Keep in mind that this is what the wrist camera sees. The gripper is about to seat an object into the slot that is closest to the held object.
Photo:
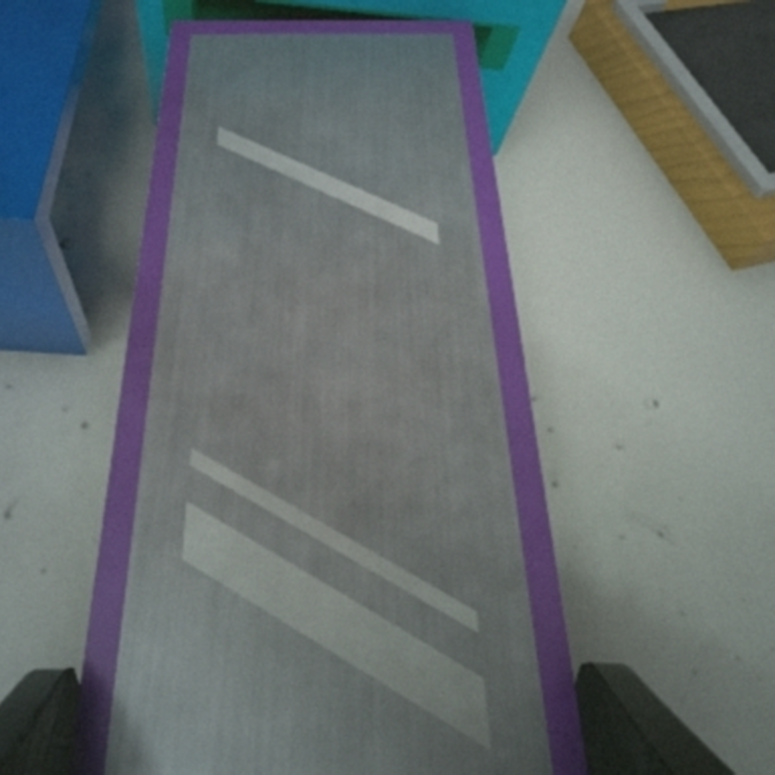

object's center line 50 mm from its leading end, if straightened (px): (323, 197)
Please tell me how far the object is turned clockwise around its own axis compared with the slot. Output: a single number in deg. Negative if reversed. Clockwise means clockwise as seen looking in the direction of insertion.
-7
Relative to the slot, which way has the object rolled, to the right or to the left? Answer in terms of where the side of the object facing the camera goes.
left
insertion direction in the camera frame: [-0.01, -0.89, 0.45]
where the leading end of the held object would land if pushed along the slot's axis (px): (322, 31)
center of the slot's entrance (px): (342, 31)
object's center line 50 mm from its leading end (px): (323, 199)
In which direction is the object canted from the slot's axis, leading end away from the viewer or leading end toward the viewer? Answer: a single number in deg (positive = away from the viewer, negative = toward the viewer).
-1
